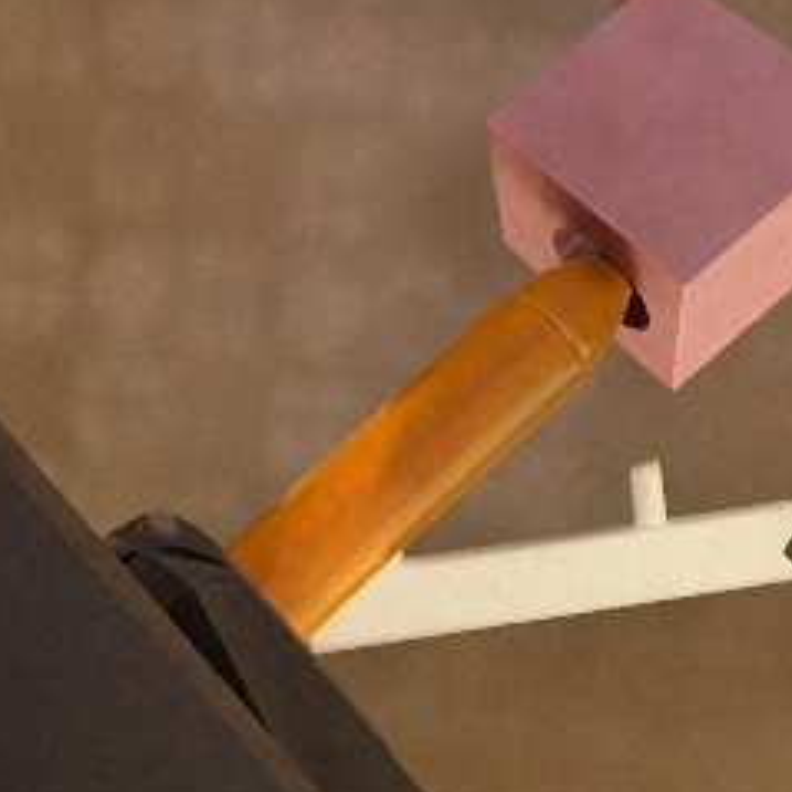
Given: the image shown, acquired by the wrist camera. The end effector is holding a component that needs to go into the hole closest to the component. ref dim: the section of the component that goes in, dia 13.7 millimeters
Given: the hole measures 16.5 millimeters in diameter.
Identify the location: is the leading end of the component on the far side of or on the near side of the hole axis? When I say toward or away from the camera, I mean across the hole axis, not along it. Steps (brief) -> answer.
Leading end at (610, 275), hole at (599, 279)
Gap along the axis ≈ 1.4 mm
Pushed straight in, it lands at (618, 267)
Its miss has a component of 22.0 px to the near side
Scale that way ≈ 2.66 px/mm
Offset = 22.0 / 2.66 = 8.3 mm
Final answer: Near side
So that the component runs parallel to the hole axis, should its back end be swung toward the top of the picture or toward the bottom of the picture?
Up
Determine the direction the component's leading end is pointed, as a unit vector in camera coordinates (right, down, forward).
[0.75, -0.65, 0.14]
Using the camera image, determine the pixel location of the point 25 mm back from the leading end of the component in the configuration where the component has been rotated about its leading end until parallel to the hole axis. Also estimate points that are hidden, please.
(452, 409)
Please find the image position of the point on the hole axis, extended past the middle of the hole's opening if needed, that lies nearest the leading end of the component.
(591, 286)
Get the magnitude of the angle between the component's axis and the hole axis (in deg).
3
